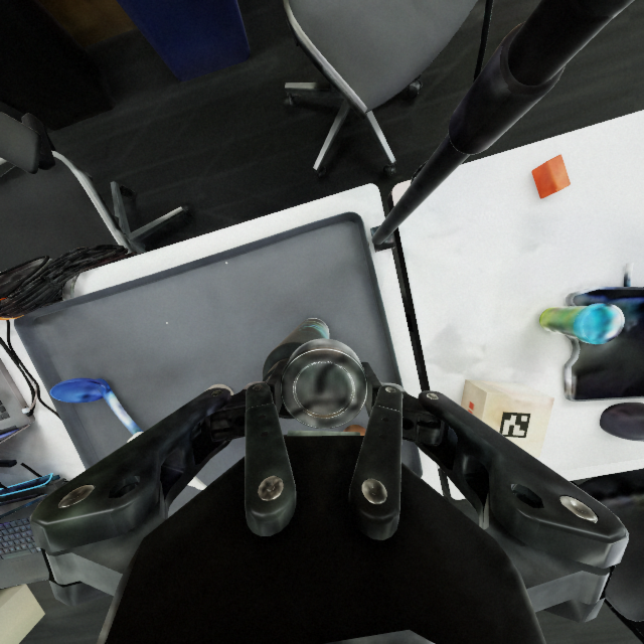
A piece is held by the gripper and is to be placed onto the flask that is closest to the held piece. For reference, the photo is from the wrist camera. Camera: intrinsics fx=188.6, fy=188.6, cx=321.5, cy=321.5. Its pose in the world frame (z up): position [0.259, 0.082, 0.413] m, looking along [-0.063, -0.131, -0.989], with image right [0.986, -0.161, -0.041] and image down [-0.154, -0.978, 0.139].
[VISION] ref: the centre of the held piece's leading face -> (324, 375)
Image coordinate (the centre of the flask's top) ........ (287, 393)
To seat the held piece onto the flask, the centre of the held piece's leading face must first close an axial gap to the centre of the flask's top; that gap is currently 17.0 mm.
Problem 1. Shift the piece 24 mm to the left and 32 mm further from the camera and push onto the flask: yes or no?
Yes. It's already straight, so go ahead.
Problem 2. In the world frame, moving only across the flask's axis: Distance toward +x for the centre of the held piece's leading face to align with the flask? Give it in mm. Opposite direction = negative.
-35
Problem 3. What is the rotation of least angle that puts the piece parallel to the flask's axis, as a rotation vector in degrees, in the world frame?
[-2, -1, 0]
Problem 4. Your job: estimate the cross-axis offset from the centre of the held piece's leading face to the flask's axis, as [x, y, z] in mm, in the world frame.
[-35.3, -19.1, 0.0]
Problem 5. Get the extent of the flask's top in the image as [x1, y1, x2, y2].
[259, 366, 315, 419]
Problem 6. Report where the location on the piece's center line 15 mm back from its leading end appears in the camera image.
(323, 385)
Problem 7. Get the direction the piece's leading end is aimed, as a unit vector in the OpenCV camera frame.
[0.02, -0.18, 0.98]
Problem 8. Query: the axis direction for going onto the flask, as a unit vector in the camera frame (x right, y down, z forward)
[0.04, -0.14, 0.99]
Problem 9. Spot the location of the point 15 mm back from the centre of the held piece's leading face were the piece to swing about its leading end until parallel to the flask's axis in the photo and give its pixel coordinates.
(323, 384)
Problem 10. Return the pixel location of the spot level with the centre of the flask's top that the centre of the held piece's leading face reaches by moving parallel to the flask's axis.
(324, 366)
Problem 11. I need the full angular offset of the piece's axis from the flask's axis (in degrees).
3
